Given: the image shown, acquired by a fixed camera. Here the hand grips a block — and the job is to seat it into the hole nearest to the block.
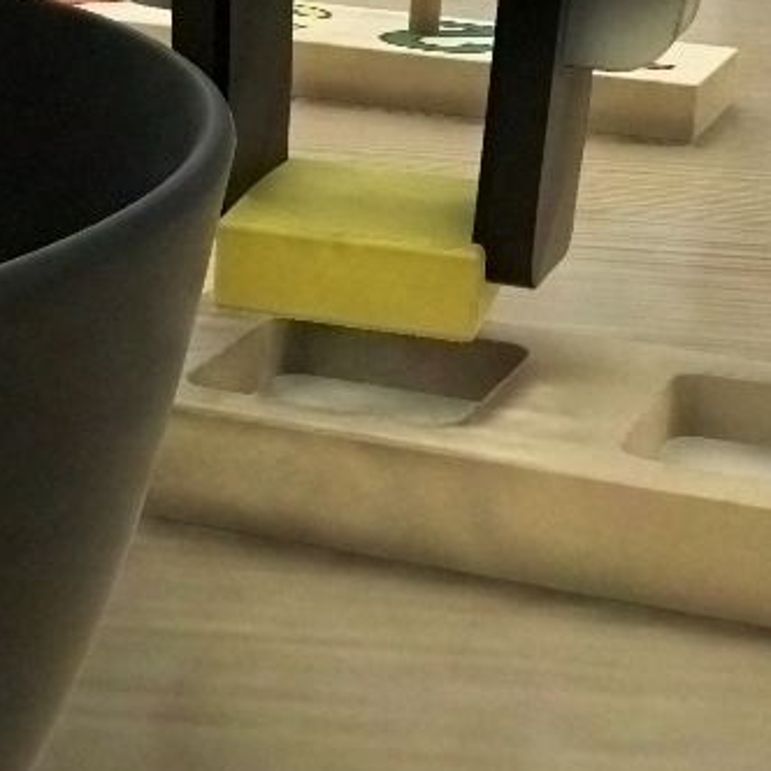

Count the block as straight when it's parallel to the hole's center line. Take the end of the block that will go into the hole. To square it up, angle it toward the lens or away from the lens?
Toward the lens
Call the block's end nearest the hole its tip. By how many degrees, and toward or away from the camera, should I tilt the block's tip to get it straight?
3 degrees, toward the camera.
